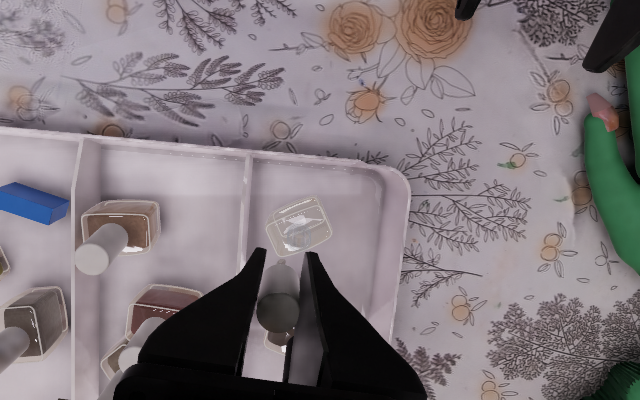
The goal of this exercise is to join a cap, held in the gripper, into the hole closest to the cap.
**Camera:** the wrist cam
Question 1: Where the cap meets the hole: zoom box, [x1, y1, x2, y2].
[240, 200, 340, 300]
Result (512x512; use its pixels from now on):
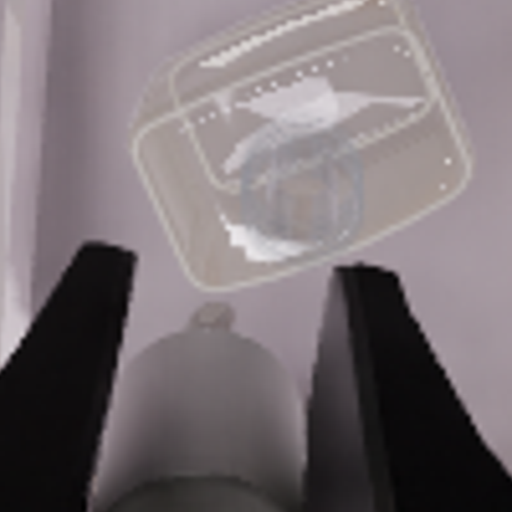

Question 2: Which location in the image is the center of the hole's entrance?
(302, 211)

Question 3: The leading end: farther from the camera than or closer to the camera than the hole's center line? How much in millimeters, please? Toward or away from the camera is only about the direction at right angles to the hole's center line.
8.3 mm farther

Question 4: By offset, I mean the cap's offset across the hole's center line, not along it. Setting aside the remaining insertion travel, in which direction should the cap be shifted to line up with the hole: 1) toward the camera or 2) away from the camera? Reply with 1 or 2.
1

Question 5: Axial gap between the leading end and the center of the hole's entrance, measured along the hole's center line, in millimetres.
4.5 mm

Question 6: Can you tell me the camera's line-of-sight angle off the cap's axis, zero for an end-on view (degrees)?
18

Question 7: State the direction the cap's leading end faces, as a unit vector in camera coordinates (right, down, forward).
[-0.06, -0.20, 0.98]

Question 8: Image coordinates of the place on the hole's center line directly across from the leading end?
(302, 226)

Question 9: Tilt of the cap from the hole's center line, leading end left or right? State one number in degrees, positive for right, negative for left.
-1

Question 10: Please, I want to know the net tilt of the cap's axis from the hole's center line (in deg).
1
